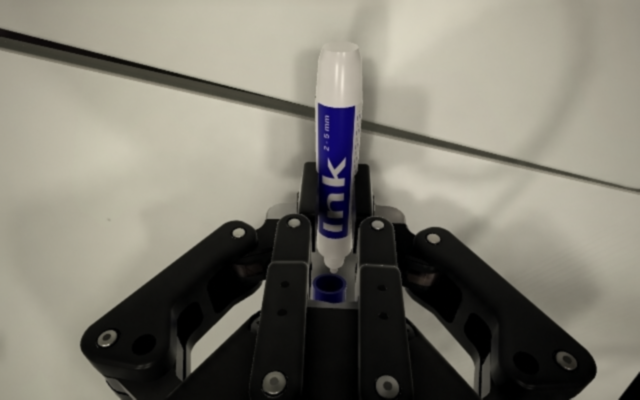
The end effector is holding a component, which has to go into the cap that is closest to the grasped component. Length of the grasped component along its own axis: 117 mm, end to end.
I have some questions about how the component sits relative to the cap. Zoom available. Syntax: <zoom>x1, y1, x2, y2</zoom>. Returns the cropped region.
<zoom>270, 190, 390, 310</zoom>
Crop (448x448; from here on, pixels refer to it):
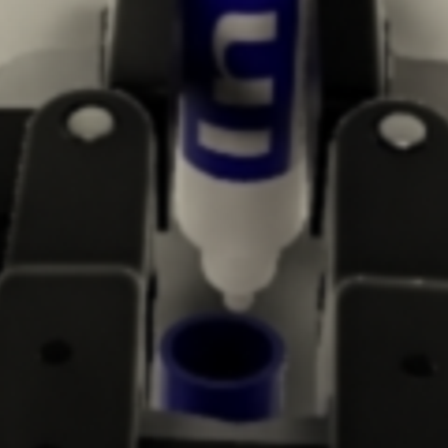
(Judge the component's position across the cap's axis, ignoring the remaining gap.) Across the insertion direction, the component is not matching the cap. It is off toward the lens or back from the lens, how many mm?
Back from the lens, 2.5 mm.
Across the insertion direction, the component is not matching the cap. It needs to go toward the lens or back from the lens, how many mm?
Toward the lens, 2.5 mm.
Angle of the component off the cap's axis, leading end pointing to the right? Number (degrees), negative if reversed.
0
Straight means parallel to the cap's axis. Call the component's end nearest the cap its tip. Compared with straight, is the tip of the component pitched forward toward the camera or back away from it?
The tip is pitched back away from the camera.
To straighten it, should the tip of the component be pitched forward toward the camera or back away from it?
The tip should be pitched forward toward the camera.
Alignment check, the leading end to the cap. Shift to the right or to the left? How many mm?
left, 2.1 mm
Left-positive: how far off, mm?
-2.1 mm
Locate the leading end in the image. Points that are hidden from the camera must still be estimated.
(237, 300)
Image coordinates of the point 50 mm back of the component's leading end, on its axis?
(247, 30)
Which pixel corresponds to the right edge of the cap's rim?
(273, 351)
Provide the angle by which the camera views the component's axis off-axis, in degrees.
41°
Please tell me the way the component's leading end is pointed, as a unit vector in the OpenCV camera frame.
[0.00, 0.78, 0.63]
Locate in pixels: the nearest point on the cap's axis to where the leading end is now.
(223, 310)
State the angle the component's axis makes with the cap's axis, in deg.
16°
